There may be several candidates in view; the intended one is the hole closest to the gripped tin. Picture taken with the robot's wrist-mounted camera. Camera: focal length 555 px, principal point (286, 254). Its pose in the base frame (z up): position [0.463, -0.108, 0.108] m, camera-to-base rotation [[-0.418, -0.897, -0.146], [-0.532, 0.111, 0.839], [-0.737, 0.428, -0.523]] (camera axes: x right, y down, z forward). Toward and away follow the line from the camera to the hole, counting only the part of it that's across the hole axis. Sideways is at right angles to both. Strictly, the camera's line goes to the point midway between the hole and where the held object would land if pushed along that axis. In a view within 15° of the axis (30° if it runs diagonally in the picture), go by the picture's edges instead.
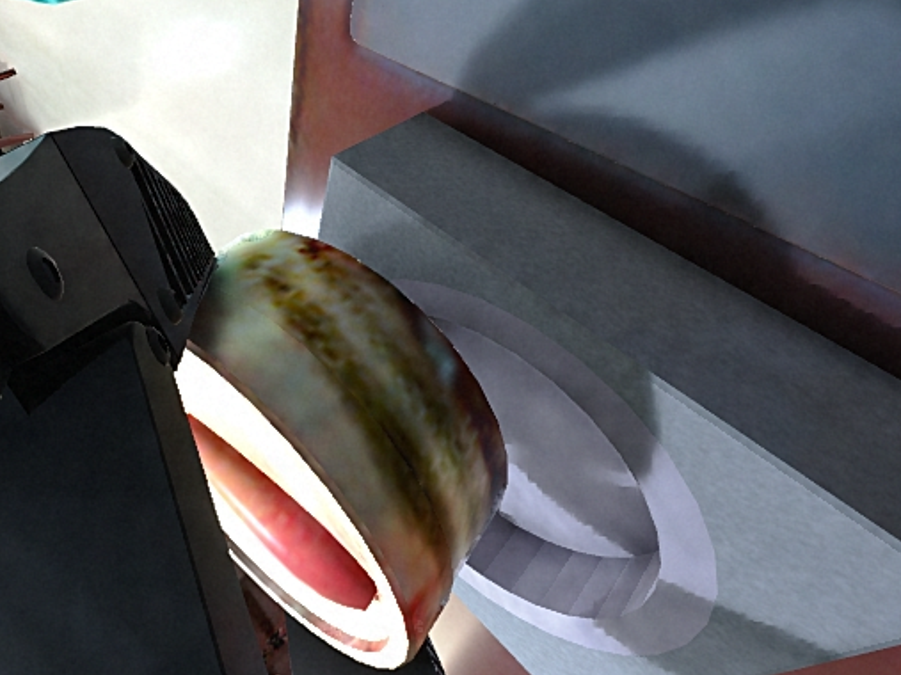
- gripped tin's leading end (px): (338, 382)
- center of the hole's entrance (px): (465, 463)
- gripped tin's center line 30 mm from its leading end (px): (239, 481)
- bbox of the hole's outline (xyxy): [340, 313, 659, 618]
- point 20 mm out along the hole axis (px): (411, 522)
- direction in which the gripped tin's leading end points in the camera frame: [0.67, -0.50, 0.55]
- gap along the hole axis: 16.3 mm
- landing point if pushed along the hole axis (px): (385, 344)
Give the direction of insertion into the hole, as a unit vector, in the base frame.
[0.00, 0.00, -1.00]
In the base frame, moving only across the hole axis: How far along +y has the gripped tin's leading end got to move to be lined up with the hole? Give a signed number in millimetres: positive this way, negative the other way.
-8.9
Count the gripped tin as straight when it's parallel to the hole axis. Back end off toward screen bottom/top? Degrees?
Toward screen bottom, 6°
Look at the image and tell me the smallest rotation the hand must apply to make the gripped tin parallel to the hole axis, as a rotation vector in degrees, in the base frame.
[-3, 5, 0]
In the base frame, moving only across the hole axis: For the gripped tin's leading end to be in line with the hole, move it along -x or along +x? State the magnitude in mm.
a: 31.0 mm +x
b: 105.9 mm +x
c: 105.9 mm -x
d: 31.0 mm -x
d
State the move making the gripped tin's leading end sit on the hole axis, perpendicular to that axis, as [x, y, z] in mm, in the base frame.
[-31.0, -8.9, 0.0]
